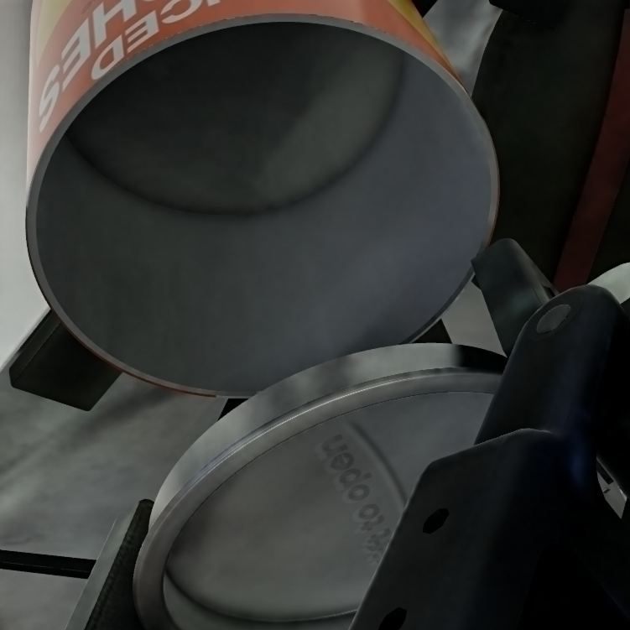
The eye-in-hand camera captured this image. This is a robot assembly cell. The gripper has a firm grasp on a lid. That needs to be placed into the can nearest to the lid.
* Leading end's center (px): [365, 497]
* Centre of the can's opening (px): [278, 233]
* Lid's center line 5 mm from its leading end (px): [375, 525]
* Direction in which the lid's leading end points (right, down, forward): [-0.34, -0.66, 0.67]
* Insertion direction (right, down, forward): [-0.27, -0.66, 0.70]
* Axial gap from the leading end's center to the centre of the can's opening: 24.0 mm
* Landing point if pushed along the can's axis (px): [331, 379]
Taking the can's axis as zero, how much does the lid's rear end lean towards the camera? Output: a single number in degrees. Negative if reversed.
-2
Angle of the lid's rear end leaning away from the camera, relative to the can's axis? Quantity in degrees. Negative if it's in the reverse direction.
2
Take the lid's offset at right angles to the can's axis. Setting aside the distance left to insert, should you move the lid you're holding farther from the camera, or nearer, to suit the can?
Nearer
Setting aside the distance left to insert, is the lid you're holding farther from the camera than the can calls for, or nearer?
Farther
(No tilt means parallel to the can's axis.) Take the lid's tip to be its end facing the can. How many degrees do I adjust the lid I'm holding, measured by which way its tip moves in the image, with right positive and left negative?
4°
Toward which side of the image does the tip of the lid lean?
Left
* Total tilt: 4°
